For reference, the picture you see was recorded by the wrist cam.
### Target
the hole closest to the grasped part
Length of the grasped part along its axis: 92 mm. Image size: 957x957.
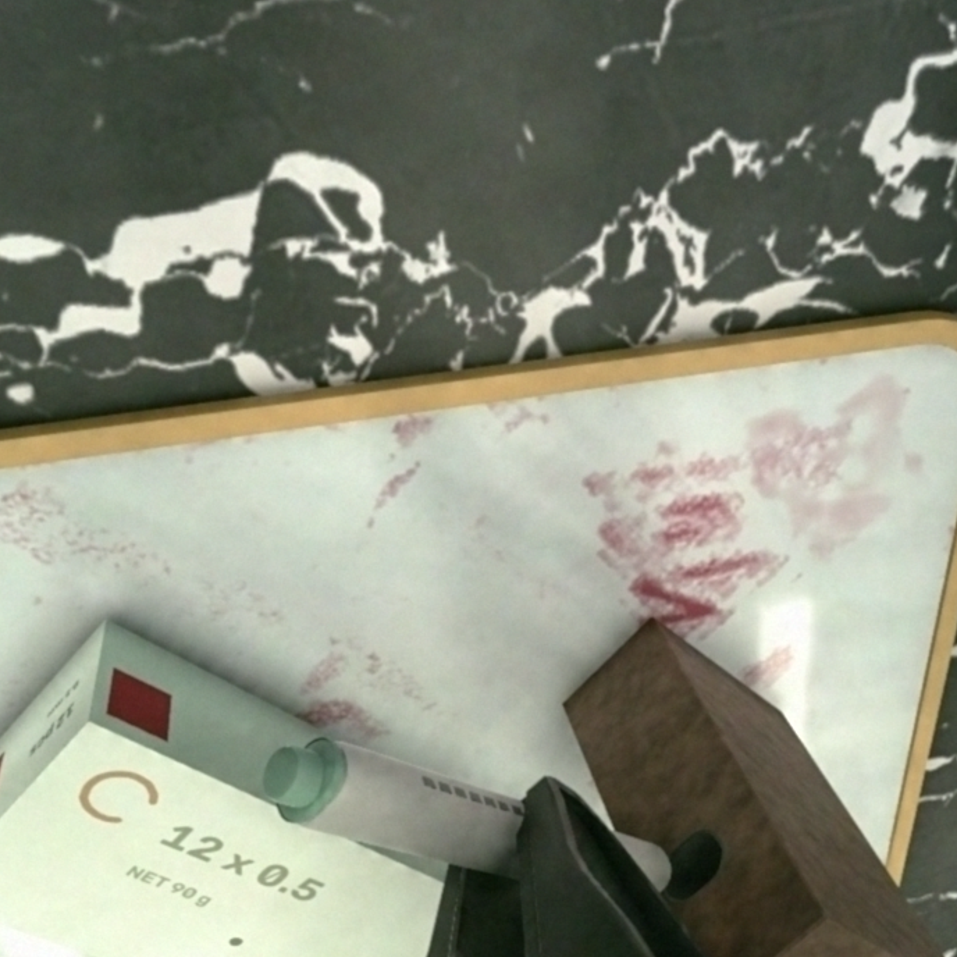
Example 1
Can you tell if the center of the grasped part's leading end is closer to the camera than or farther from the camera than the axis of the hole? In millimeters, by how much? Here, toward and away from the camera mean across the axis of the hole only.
Farther, 7.4 mm
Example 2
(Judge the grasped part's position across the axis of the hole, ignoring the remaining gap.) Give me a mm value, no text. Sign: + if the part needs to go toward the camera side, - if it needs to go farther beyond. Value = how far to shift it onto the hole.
7.4
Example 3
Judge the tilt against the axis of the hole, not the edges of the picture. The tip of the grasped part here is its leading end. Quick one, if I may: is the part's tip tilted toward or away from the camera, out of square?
Away
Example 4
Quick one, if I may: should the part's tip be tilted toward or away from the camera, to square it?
Toward
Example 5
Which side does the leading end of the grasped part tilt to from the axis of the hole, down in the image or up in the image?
Up
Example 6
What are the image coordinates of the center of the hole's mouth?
(692,865)
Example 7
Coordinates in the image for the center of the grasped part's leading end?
(646,877)
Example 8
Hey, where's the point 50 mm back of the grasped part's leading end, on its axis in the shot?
(480,829)
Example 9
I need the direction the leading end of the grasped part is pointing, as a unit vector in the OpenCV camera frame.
[0.59, 0.35, 0.73]
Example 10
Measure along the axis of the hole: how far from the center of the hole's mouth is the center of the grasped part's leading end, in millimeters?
2.5 mm
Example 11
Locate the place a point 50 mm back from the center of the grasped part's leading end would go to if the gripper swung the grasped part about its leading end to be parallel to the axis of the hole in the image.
(459,778)
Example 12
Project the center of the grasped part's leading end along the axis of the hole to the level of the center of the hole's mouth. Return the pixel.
(654,881)
